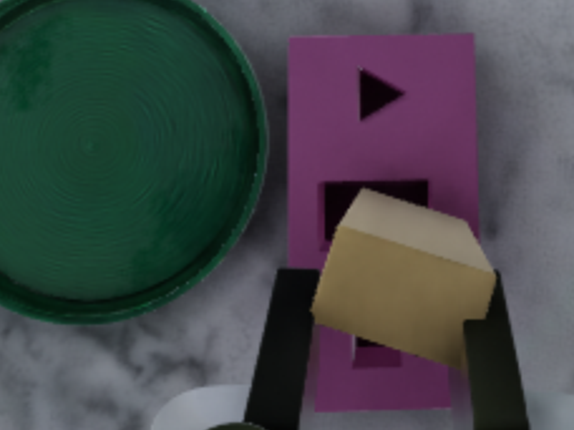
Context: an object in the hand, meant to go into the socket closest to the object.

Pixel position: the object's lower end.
(404, 235)

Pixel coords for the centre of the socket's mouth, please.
(374, 215)

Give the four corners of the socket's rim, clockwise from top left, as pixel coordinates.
(317, 181), (431, 179), (432, 249), (317, 252)

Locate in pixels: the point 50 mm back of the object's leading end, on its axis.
(403, 271)

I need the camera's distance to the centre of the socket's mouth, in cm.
22.2 cm

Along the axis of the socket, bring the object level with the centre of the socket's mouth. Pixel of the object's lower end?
(404, 234)

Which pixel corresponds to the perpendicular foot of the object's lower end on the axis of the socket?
(374, 216)

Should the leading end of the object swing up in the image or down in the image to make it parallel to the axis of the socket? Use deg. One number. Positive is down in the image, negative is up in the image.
0.4

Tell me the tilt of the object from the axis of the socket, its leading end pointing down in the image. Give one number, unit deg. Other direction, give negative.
-0.4

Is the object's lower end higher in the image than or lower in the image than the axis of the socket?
lower

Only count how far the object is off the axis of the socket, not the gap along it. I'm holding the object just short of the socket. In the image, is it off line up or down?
down

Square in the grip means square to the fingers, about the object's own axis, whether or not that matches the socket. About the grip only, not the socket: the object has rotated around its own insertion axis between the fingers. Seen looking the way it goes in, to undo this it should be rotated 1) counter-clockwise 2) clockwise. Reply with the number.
1

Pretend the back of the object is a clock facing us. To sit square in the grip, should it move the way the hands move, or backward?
It should move backward, 15.3°.

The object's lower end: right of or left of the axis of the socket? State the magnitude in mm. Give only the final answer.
right, 6.8 mm

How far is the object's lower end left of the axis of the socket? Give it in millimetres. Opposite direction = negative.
-6.8

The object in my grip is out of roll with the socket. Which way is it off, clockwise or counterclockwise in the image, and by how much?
Clockwise, by 18.6°.

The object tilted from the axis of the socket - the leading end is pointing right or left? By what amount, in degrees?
right, 0.9°

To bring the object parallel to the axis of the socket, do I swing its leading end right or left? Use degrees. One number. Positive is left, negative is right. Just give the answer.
0.9
